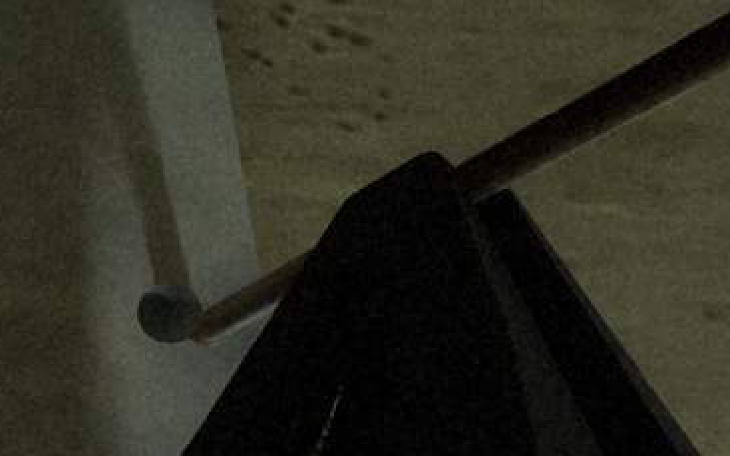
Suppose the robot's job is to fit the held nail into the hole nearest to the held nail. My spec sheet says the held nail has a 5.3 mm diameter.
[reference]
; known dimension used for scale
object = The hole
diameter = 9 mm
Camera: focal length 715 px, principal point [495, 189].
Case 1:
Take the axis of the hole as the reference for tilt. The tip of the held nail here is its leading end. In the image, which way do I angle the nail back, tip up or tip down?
Tip up
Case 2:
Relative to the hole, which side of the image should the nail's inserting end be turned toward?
Right
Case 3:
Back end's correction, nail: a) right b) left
b
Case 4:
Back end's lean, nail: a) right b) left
a
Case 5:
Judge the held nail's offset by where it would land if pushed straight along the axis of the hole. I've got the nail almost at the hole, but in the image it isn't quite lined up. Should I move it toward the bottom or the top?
top
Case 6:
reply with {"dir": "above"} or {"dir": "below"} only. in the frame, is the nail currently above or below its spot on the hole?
{"dir": "below"}
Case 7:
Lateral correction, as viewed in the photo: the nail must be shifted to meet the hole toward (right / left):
Left
